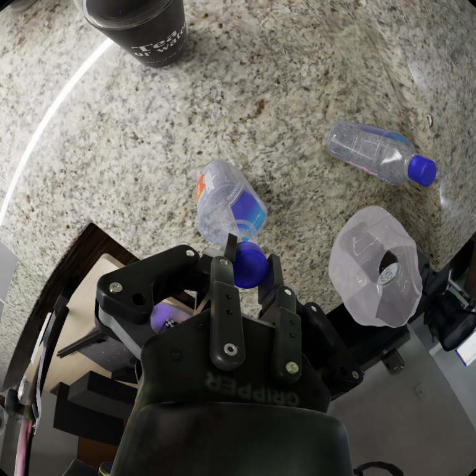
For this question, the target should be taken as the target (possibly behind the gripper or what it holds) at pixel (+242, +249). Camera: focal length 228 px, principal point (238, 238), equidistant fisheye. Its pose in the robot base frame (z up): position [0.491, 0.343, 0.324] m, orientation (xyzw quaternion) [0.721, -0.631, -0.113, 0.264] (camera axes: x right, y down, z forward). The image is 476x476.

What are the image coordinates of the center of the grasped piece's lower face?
(245, 260)
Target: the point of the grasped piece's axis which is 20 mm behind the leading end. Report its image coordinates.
(247, 270)
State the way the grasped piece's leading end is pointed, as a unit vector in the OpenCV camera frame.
[-0.06, -0.24, 0.97]
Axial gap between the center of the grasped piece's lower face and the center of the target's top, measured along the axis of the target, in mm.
10.6 mm
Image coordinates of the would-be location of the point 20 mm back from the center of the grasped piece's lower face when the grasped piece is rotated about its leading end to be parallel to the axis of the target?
(250, 277)
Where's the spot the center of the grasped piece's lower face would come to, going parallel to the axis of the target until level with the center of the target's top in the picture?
(242, 252)
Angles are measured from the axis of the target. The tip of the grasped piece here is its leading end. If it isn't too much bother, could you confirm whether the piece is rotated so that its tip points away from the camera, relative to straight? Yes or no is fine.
Yes
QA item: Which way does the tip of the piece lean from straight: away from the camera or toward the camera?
The tip leans 19° away from the camera.
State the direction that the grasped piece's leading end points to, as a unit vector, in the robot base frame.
[-0.29, -0.16, -0.94]
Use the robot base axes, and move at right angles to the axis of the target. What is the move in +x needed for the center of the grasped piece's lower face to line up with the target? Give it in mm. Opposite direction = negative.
+3.3
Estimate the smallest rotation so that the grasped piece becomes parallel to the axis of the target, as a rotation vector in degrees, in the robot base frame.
[9, -17, 0]
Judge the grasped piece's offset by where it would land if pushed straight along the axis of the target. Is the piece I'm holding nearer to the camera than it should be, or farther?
It's farther than it should be.
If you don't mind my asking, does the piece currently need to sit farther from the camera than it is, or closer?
closer
